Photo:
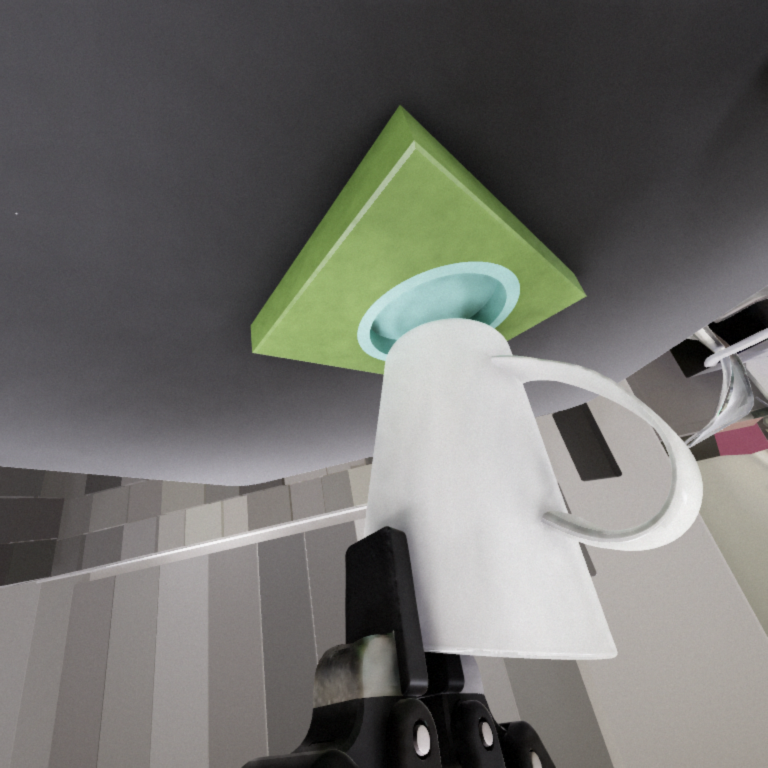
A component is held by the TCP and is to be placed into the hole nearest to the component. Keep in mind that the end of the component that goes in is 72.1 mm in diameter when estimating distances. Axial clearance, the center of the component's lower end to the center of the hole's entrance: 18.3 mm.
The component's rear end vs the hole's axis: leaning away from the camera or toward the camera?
Toward
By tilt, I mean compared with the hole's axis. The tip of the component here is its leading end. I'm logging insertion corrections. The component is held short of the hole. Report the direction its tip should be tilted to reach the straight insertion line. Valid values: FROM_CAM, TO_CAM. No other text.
TO_CAM
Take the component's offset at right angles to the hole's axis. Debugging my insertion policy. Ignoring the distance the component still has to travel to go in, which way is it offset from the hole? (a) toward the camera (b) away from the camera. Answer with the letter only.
b
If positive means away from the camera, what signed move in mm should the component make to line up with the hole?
-14 mm
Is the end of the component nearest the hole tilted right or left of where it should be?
right
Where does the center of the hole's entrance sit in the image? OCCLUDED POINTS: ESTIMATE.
(436, 323)
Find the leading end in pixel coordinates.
(445, 362)
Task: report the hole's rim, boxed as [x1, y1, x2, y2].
[369, 273, 506, 357]
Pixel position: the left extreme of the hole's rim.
(372, 345)
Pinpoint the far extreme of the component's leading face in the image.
(453, 395)
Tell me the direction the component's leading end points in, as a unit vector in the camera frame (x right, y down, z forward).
[0.04, -0.80, 0.60]
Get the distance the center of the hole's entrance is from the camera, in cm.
18.3 cm
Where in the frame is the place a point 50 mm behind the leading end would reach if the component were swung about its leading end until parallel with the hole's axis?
(472, 446)
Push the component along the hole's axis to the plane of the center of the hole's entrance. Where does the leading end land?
(436, 335)
